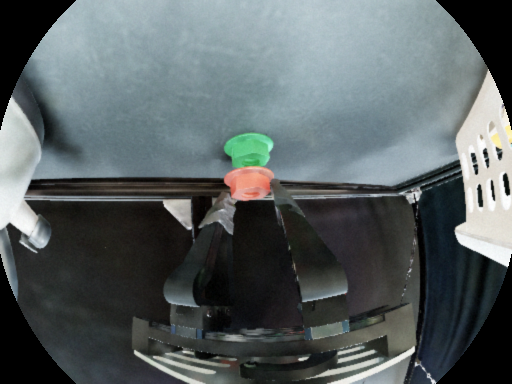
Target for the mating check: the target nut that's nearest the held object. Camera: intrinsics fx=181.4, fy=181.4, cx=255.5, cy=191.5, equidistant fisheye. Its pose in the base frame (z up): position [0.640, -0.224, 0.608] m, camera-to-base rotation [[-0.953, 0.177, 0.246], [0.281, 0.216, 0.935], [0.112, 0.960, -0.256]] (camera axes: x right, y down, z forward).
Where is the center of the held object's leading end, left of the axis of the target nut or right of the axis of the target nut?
left
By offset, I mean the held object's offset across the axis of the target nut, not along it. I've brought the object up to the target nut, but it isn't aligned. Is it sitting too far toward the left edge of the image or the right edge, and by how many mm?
The left edge, 2 mm
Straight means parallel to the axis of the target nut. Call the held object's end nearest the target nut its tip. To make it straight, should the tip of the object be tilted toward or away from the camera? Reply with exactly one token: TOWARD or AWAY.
TOWARD
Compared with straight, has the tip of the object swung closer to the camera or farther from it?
farther
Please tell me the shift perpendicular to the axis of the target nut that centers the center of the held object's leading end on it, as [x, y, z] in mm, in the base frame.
[-3.9, -5.6, 0.0]
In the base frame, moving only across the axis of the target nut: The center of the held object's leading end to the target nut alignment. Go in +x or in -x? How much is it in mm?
-x, 4 mm
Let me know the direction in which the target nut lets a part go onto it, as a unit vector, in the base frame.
[0.00, 0.00, -1.00]
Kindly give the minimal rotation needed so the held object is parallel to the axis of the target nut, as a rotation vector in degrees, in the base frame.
[-4, 1, 0]
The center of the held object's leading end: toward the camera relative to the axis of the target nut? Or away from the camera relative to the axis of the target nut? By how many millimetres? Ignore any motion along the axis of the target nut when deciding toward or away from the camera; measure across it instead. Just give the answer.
away, 6 mm
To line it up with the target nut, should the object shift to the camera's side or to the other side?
the camera's side
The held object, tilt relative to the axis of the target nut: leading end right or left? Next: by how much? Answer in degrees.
0°
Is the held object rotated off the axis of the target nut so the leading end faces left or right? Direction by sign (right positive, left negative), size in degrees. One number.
0
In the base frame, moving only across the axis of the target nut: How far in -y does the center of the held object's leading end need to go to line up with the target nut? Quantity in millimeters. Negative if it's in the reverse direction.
6
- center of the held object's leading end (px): (248, 177)
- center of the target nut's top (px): (250, 162)
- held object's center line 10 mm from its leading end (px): (250, 190)
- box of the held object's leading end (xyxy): [224, 165, 273, 186]
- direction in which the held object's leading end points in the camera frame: [-0.11, -0.94, 0.33]
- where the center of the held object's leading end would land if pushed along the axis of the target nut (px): (247, 166)
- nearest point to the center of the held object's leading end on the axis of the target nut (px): (251, 173)
